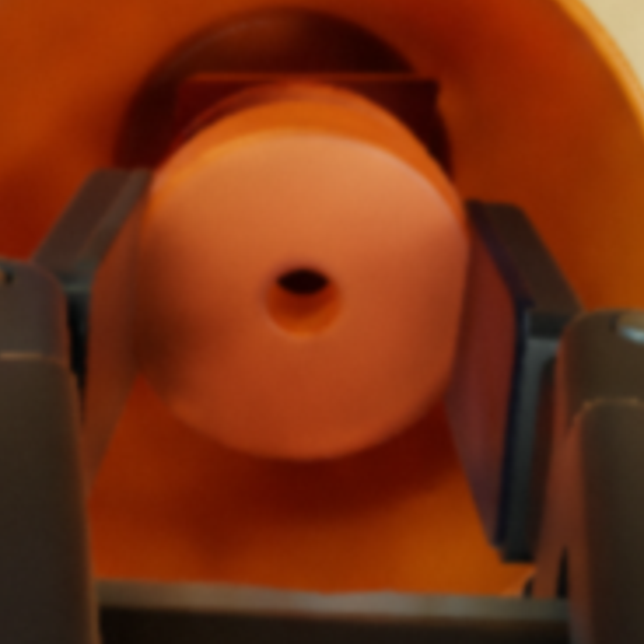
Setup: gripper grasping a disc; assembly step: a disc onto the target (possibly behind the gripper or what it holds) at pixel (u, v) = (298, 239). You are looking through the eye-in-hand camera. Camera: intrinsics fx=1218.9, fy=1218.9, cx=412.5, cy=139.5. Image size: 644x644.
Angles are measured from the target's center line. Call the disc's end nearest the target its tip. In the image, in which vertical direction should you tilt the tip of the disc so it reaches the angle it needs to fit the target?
Down

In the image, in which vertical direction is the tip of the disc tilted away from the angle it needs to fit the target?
Up

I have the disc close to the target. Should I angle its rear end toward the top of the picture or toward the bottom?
Top
